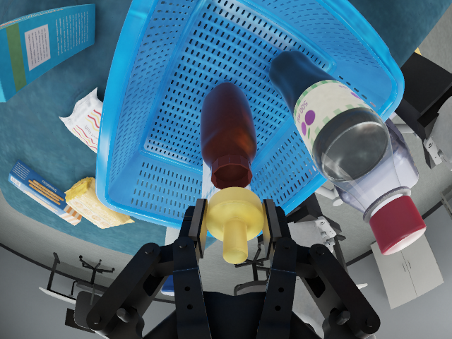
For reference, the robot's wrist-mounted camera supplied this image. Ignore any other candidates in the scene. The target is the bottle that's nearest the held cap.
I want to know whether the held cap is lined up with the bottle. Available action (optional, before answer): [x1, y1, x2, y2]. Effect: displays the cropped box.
[160, 120, 310, 270]
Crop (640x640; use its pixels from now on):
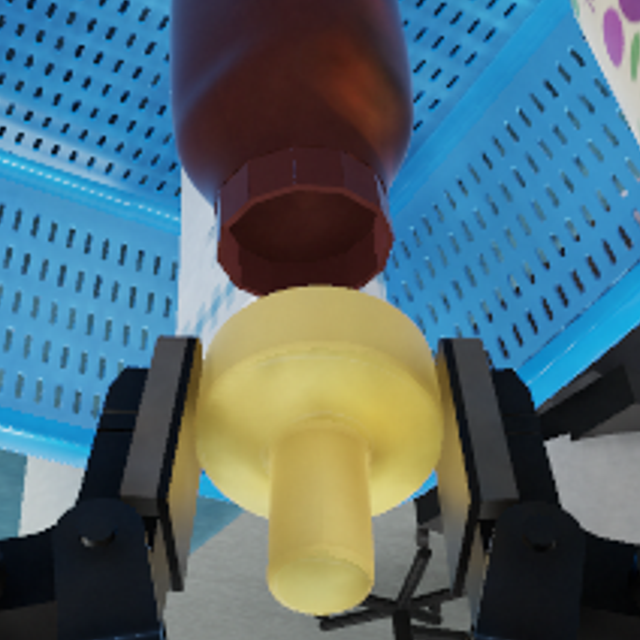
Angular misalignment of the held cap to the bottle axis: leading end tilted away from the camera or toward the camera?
Away
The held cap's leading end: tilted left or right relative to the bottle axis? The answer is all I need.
Right
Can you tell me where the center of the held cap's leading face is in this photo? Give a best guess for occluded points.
[318, 381]
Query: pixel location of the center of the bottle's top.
[305, 249]
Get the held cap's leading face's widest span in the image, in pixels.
233 px
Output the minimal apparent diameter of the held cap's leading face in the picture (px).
178 px
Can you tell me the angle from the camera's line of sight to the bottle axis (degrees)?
48°
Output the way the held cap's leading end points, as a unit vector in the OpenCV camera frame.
[0.02, -0.49, 0.87]
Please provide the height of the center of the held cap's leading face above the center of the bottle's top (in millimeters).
29.6 mm
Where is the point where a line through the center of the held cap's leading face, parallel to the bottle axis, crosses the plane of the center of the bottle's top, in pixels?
[306, 255]
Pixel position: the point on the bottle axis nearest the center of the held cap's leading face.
[317, 375]
